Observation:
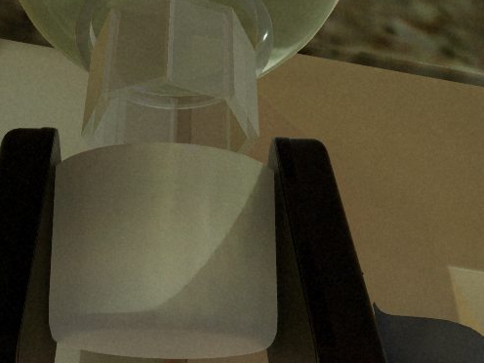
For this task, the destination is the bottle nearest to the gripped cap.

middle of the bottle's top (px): (169, 136)
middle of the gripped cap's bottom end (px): (164, 182)
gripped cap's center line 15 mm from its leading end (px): (161, 306)
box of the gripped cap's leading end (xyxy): [50, 141, 280, 215]
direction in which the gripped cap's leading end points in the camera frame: [0.04, -0.91, 0.41]
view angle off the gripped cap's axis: 71 degrees
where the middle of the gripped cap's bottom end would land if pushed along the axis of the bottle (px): (166, 136)
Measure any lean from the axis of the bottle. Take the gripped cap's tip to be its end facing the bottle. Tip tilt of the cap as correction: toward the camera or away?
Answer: As correction, the tip should be tilted 18° away from the camera.
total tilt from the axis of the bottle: 18 degrees
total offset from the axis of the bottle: 0.4 mm
